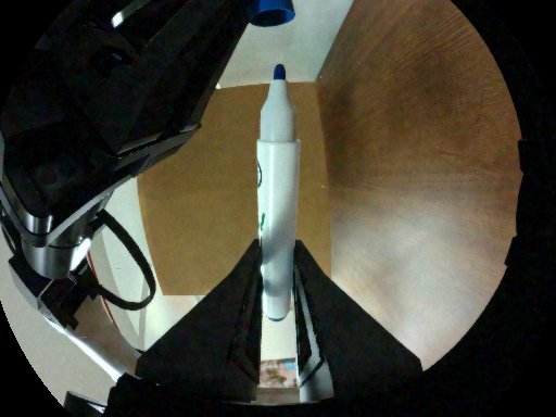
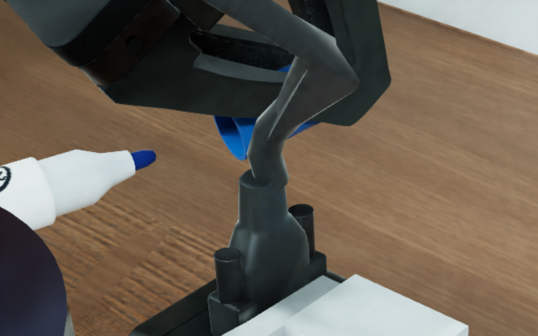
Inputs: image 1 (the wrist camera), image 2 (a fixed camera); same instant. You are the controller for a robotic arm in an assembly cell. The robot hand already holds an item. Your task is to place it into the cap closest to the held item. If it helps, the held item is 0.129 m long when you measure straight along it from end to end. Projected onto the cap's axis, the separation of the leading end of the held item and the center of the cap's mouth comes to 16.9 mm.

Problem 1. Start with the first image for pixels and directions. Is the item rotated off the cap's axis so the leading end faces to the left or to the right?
Right
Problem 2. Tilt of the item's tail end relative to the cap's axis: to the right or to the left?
Left
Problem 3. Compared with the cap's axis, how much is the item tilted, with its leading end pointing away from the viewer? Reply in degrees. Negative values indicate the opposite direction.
1
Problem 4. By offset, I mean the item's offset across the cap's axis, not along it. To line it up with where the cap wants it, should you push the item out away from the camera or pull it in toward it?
Pull in
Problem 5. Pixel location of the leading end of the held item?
(279, 63)
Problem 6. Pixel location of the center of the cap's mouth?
(272, 18)
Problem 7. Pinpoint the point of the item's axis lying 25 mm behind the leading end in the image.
(278, 132)
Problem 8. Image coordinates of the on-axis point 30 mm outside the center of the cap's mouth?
(285, 98)
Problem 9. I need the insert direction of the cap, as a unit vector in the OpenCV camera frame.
[-0.15, -0.88, -0.45]
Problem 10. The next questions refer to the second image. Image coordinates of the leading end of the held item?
(156, 154)
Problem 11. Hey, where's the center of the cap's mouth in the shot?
(228, 130)
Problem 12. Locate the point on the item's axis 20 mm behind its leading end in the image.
(74, 180)
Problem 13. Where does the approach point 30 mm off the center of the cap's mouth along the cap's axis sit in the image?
(111, 186)
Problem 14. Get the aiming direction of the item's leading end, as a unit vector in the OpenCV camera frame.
[0.87, -0.29, 0.39]
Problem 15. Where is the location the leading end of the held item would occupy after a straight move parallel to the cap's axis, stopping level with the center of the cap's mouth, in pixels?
(221, 123)
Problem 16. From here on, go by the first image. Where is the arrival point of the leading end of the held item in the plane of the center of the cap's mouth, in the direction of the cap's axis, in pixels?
(272, 22)
